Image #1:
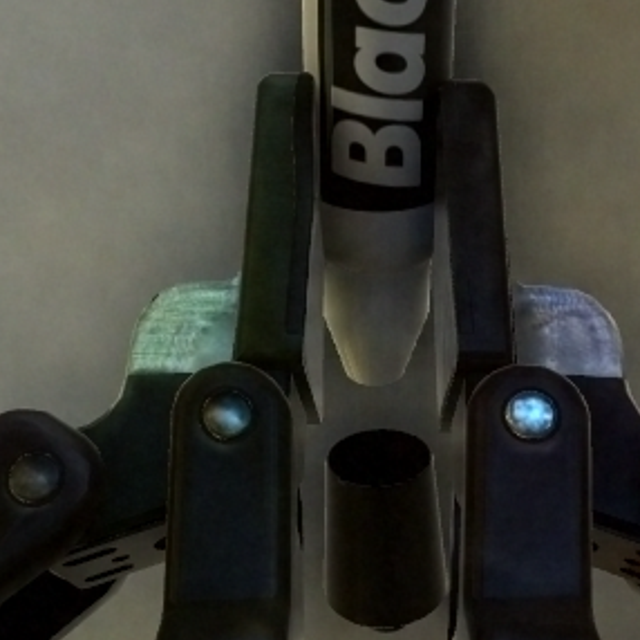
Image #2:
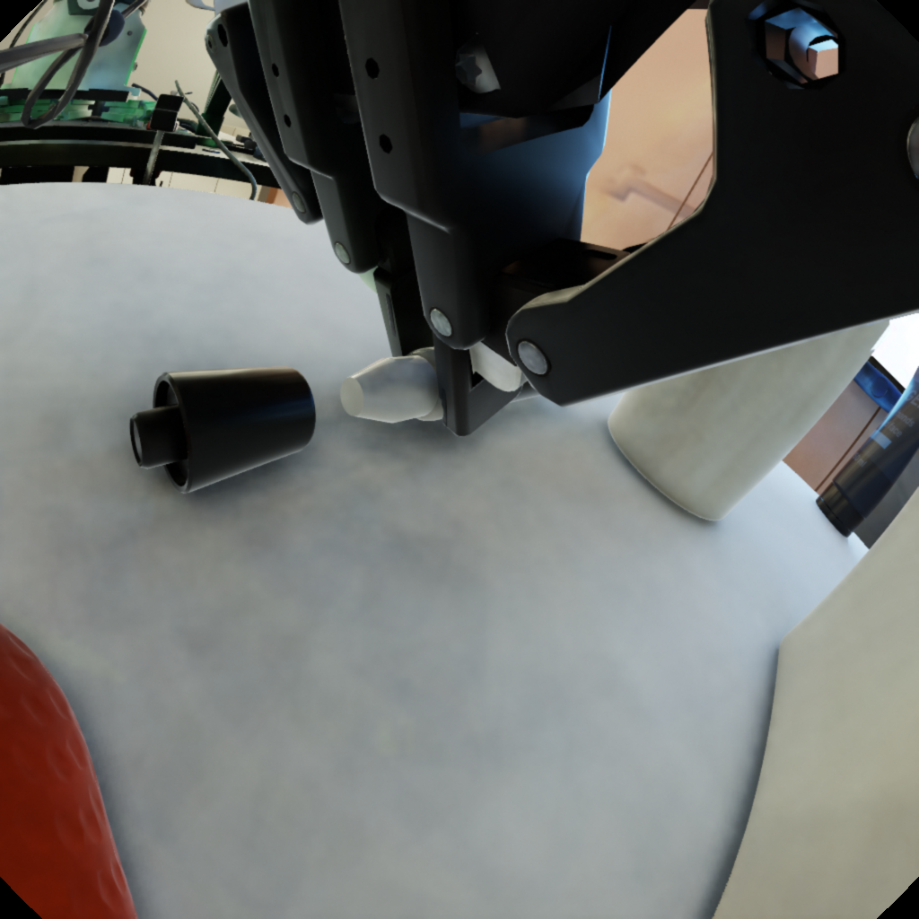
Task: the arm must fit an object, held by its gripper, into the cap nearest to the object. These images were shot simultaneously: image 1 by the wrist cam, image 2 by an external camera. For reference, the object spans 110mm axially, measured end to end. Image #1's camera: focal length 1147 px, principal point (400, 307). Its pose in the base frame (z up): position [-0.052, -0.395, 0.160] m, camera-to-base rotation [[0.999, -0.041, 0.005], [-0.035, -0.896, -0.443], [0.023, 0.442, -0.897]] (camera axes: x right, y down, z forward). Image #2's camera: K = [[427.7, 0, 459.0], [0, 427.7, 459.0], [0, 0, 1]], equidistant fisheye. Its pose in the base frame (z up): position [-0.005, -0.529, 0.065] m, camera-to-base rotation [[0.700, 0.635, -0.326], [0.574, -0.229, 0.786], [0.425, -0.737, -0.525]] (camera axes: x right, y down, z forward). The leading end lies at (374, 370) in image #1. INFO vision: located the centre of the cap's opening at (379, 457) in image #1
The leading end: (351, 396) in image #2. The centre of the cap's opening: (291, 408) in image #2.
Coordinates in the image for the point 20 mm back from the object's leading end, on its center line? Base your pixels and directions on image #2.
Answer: (420, 385)
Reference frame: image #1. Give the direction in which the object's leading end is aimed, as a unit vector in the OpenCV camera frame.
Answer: [-0.02, 0.87, 0.49]
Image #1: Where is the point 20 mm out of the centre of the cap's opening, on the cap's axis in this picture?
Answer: (372, 333)
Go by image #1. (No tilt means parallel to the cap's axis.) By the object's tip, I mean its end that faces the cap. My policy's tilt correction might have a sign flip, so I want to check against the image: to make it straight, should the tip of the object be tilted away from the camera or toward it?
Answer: The tip should be tilted toward the camera.
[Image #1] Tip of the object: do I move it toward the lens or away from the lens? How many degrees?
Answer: Toward the lens, 3°
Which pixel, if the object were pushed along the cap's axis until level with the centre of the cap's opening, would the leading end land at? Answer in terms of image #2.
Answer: (292, 407)
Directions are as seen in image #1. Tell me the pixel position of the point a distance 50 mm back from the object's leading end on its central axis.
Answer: (378, 7)
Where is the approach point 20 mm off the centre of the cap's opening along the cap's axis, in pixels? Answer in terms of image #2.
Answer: (370, 395)
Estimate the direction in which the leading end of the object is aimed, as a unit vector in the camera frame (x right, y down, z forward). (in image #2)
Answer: [-0.63, 0.23, -0.74]
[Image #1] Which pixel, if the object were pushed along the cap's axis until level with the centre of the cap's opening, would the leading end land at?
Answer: (379, 458)
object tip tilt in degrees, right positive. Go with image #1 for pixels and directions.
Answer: -3
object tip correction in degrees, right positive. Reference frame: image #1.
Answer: 3
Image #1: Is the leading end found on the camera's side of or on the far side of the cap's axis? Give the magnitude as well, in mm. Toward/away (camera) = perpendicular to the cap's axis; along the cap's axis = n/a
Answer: camera's side, 0.4 mm
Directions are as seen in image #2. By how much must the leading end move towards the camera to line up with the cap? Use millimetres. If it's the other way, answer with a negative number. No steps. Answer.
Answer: -0.3
